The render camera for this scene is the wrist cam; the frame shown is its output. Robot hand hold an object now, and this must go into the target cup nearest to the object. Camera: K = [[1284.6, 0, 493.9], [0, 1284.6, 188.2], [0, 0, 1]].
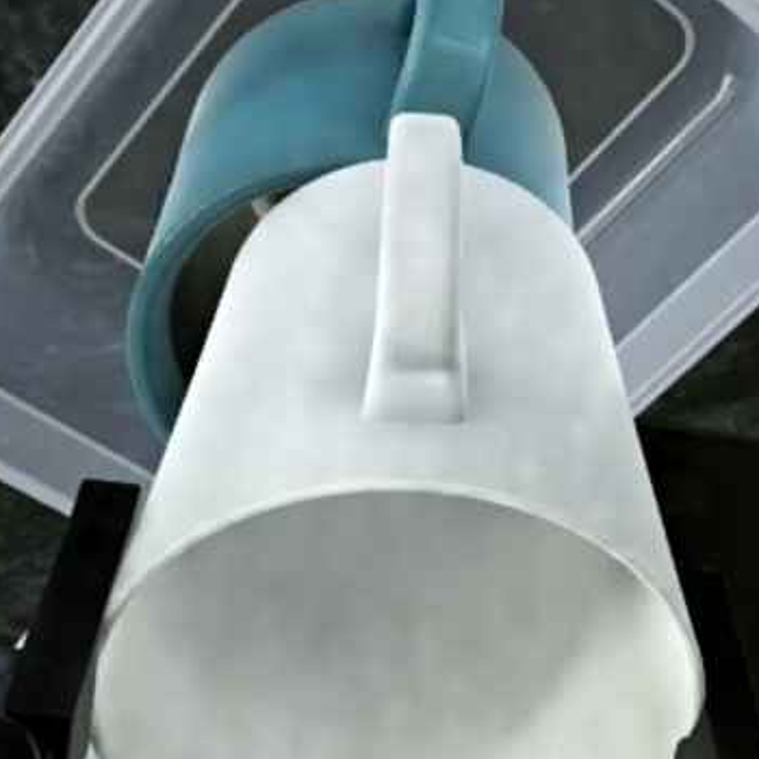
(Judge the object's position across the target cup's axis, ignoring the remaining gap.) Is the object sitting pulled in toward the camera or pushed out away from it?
Pulled in toward the camera, 10.4 mm.
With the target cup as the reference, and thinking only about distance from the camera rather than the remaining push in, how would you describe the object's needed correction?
Further from the camera
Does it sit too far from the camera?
No.
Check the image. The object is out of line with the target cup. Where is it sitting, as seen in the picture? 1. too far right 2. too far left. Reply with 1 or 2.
1
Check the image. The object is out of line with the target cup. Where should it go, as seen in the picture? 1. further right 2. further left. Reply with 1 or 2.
2
